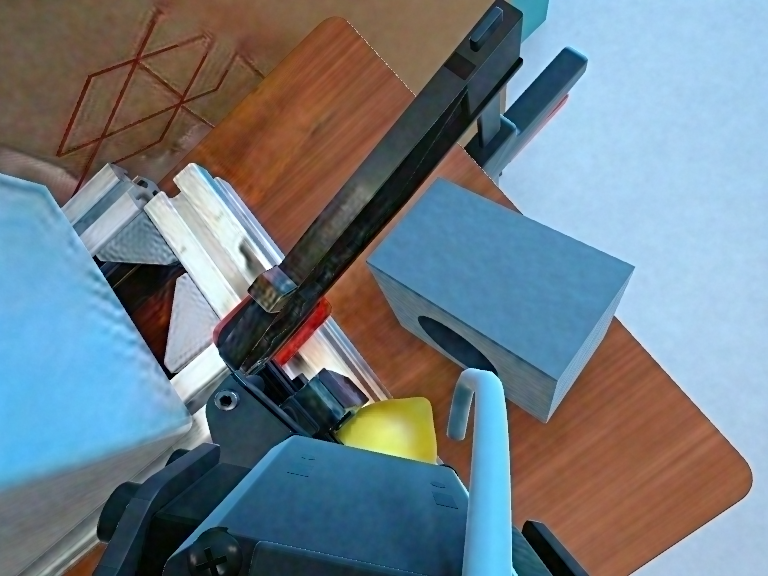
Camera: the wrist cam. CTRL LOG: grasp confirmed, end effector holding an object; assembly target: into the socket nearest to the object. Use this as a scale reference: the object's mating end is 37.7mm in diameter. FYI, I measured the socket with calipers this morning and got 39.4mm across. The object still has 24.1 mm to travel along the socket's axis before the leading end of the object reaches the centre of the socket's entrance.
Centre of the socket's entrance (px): [456, 347]
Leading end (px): [427, 399]
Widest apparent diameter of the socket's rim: 100 px
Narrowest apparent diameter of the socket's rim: 21 px
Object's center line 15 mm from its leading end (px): [402, 431]
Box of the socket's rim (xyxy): [417, 315, 498, 378]
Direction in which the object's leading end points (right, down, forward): [0.64, -0.74, 0.22]
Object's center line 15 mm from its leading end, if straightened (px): [403, 431]
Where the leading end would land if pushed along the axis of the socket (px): [464, 350]

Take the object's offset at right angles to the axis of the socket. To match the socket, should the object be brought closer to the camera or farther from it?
Farther

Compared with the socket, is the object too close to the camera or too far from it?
Too close

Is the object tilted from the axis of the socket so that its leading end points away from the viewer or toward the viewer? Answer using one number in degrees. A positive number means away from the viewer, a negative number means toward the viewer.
0

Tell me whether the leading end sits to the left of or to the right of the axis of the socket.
Right

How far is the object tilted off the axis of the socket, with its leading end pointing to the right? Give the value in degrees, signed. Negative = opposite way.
1

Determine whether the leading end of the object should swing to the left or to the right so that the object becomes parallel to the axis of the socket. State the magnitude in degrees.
1° left
